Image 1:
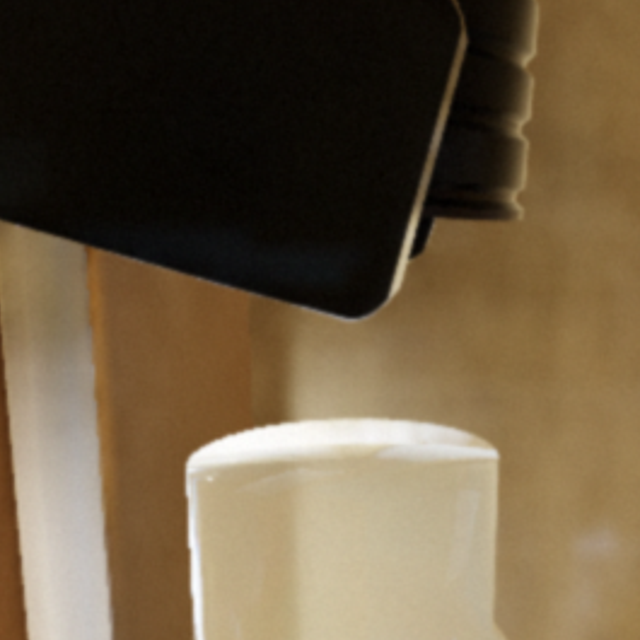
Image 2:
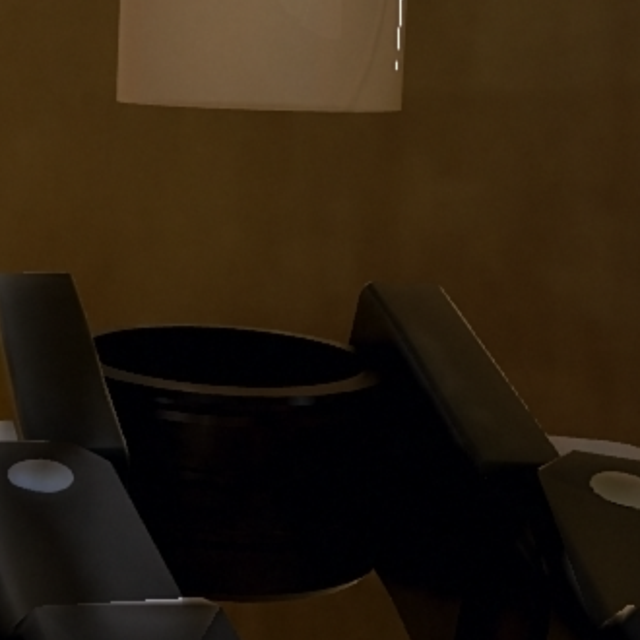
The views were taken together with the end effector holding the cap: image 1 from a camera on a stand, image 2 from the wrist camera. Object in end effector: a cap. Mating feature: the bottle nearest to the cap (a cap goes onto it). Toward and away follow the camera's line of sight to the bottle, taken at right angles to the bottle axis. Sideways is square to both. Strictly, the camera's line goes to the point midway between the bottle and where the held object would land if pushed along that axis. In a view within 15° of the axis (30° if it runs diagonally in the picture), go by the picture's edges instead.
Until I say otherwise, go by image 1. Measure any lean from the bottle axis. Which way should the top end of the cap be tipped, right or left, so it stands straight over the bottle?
It should be tipped left.
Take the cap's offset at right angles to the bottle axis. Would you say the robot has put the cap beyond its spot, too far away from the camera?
No
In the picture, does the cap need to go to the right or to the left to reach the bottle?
It needs to go to the right.
